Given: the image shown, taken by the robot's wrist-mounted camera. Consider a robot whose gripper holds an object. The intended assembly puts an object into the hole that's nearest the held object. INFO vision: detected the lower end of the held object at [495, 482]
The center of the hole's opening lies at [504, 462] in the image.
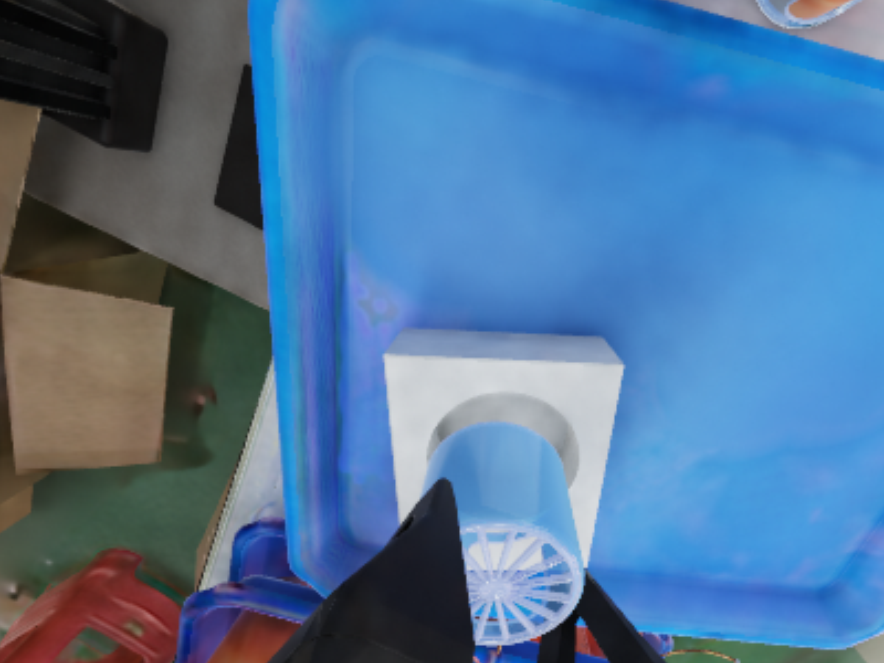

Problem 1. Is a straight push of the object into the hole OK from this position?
Not yet. Move the object 3.4 mm to the right and 8.3 mm nearer to the camera. Then slide it straight in.
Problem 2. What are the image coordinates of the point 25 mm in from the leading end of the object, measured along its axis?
[495, 523]
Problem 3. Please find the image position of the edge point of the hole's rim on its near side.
[503, 391]
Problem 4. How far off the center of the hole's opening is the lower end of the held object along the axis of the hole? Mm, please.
1.9 mm
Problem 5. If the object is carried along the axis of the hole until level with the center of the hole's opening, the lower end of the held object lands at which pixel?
[495, 479]
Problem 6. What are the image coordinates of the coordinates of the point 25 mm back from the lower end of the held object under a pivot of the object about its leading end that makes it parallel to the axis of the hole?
[495, 523]
